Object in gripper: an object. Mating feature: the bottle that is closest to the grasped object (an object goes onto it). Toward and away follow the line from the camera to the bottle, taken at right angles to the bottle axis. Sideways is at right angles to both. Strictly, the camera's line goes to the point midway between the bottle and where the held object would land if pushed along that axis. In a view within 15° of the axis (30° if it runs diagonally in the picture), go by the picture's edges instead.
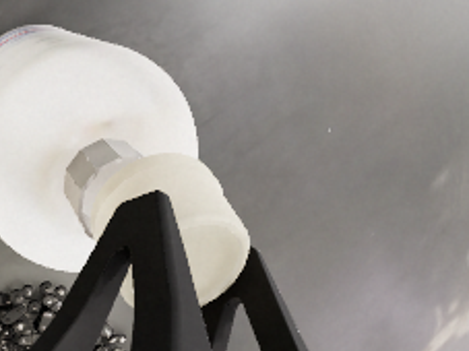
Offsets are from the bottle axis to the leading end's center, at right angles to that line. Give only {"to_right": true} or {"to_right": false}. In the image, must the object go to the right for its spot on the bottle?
{"to_right": false}
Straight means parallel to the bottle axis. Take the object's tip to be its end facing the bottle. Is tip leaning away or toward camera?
toward
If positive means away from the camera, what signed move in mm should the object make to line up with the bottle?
+2 mm
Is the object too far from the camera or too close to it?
Too close to the camera, by 2 mm.
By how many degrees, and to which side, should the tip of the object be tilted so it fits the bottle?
11° to the left
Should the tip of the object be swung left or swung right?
It should be swung left.
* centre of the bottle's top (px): (125, 204)
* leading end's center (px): (155, 210)
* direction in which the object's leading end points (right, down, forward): [-0.35, -0.49, 0.80]
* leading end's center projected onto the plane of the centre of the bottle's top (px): (135, 189)
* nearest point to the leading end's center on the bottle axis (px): (144, 226)
